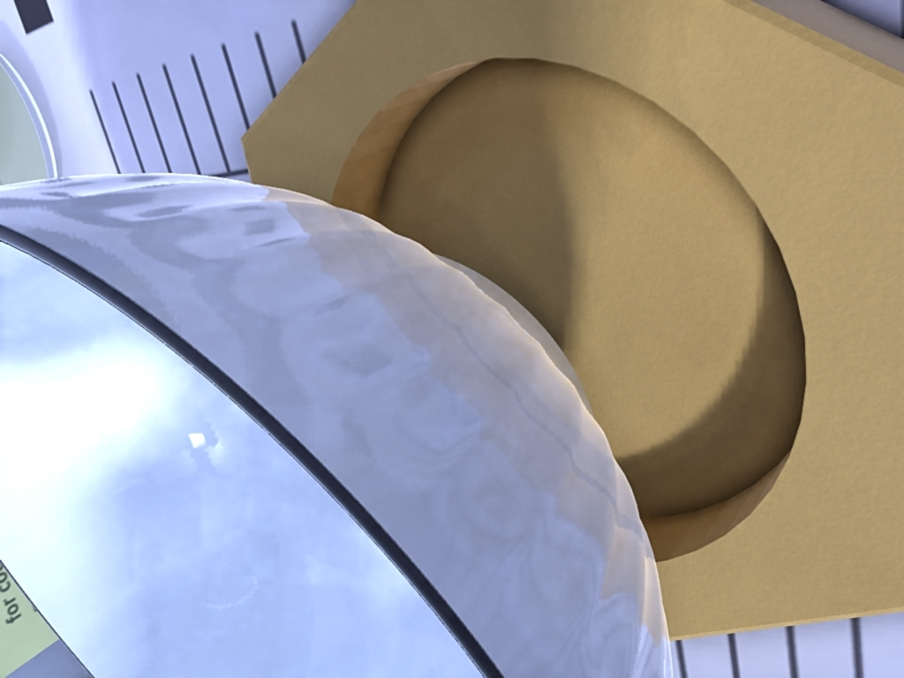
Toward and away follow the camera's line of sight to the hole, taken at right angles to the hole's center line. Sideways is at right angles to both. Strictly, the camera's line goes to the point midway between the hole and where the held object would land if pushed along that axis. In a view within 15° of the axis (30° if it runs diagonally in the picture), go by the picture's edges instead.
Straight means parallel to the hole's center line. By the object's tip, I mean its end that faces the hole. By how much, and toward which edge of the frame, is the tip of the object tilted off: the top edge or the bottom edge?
6° toward the top edge
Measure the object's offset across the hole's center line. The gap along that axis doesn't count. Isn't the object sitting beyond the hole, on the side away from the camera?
Yes
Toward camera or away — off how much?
15.2 mm away from the camera.
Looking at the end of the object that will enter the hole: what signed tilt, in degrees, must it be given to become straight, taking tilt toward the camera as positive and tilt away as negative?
-6°
